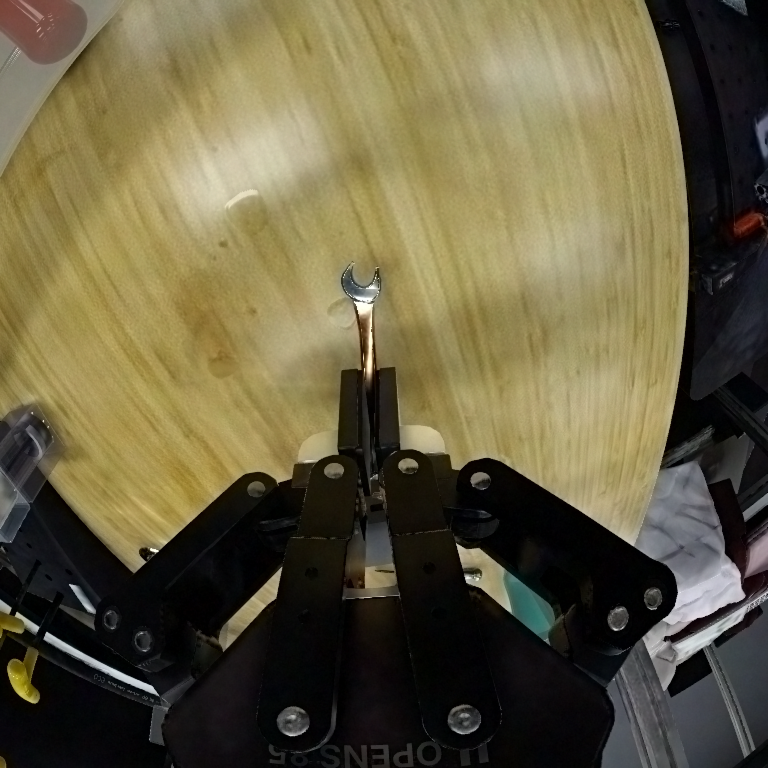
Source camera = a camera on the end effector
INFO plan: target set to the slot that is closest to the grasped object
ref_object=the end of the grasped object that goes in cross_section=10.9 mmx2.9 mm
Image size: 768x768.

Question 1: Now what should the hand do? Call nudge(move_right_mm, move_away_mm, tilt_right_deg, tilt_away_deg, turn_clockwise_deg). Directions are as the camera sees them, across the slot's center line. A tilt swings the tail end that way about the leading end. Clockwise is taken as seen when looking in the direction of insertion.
nudge(-0.1, -0.1, -5, -13, -2)

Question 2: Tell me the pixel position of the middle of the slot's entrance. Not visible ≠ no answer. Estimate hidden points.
[384, 506]

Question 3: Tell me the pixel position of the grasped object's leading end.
[383, 498]

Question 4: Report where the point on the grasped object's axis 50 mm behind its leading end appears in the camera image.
[370, 378]

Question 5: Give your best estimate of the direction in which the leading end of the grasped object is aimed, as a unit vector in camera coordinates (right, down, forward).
[0.08, 0.94, 0.34]

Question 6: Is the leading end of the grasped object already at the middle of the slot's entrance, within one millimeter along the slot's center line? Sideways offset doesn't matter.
no

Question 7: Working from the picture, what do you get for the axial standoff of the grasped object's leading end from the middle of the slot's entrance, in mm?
5.0 mm

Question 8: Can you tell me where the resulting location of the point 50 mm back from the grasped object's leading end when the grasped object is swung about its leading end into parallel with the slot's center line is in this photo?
[361, 395]

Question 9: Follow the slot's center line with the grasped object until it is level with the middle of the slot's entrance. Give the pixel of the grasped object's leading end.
[384, 506]
